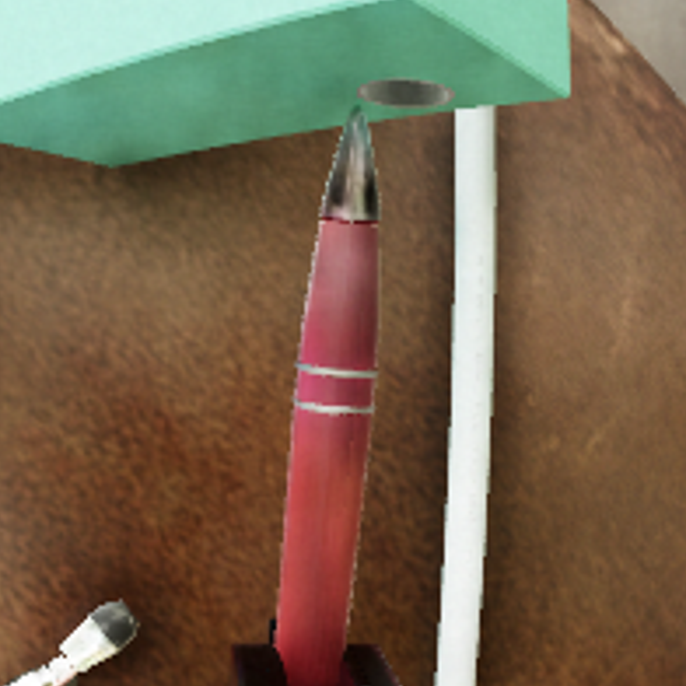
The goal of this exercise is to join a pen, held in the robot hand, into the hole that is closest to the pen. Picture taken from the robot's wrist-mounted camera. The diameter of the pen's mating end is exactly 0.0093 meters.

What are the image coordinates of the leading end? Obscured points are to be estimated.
(358, 100)
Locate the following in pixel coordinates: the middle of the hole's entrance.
(405, 93)
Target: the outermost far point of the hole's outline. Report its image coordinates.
(404, 106)
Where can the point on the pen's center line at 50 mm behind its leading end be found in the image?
(329, 456)
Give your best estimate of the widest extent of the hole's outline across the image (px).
88 px
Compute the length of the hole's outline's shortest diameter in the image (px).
26 px
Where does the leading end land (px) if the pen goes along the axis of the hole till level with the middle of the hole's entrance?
(358, 82)
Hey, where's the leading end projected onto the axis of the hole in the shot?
(405, 111)
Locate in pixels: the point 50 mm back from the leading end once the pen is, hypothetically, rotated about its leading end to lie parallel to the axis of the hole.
(345, 466)
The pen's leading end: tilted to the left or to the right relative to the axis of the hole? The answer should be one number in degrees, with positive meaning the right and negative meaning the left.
3
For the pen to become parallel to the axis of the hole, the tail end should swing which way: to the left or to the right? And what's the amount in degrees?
Right, 3°
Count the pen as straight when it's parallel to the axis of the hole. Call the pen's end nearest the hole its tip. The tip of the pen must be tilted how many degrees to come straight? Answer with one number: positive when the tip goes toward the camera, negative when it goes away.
-12°
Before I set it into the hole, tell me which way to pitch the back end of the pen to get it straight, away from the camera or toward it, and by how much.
Toward the camera by 12°
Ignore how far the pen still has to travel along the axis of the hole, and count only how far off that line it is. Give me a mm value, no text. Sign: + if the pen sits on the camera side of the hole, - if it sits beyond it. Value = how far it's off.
4.3
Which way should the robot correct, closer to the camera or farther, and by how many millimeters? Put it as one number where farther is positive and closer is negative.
+4.3 mm
